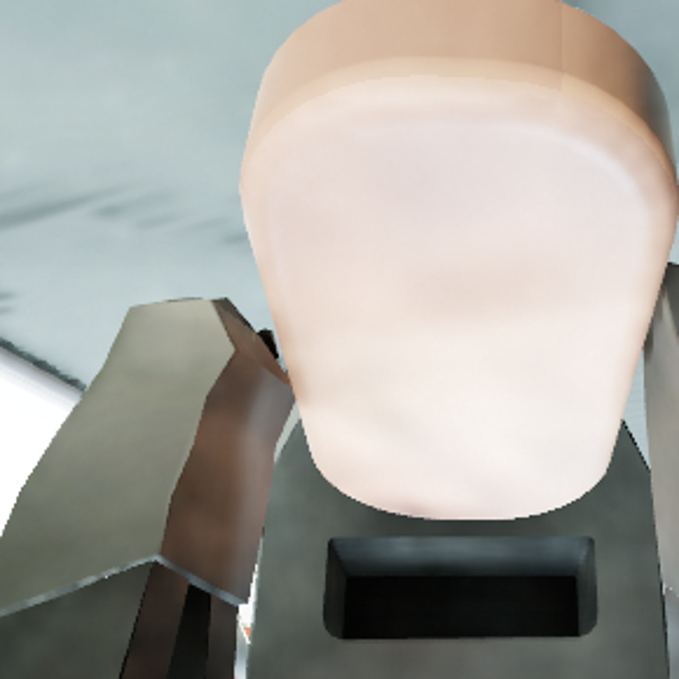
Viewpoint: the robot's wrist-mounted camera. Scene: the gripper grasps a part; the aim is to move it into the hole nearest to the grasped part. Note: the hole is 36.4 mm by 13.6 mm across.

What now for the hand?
Swing the part's tail end 7 deg toward the viewer, pivoting on its leading end. Shift the part 9.9 mm toward the viewer. Then slide it straight in.
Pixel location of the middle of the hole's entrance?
[462, 586]
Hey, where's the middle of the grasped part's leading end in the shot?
[463, 486]
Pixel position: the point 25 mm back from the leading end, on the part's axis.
[463, 379]
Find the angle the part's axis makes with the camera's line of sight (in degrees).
26
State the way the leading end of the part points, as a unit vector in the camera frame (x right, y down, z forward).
[-0.07, 0.54, 0.84]
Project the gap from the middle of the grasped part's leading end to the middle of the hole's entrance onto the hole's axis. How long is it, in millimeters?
Hard to tell from nearly end-on: probably 9 to 23 mm. A side view would settle it.
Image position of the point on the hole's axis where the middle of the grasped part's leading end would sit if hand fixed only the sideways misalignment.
[462, 563]
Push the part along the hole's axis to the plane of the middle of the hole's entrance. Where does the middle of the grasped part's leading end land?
[462, 515]
